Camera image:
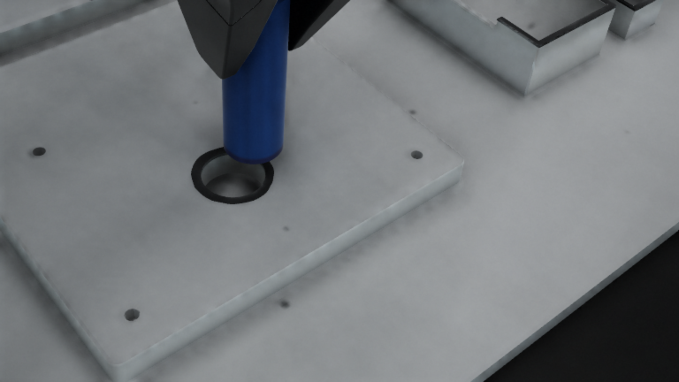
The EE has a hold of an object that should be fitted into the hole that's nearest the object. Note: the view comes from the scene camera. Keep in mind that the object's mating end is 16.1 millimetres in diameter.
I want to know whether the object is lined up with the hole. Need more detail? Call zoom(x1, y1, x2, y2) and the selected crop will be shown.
zoom(140, 20, 360, 240)
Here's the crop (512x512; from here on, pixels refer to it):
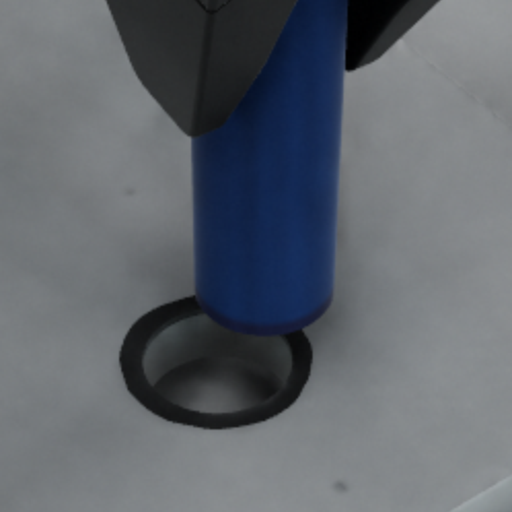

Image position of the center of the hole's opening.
x=217, y=358

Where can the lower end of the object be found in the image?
x=264, y=289

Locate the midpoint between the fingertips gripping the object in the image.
x=251, y=82

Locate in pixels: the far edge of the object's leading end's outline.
x=263, y=242

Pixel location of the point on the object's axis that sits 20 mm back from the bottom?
x=265, y=155

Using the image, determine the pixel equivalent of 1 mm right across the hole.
8.8

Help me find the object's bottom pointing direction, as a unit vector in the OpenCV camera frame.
[-0.08, 0.68, 0.72]

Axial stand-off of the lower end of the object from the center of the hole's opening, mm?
5.3 mm

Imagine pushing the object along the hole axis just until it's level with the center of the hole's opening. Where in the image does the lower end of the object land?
x=264, y=323

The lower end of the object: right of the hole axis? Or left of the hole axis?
right

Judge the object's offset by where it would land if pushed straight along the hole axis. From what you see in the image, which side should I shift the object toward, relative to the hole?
The left

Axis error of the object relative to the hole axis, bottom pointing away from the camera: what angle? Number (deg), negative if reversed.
1

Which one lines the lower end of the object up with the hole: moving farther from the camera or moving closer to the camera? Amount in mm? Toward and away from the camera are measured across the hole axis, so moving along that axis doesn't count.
5.8 mm closer

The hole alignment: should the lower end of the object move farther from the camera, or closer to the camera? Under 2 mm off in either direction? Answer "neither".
closer
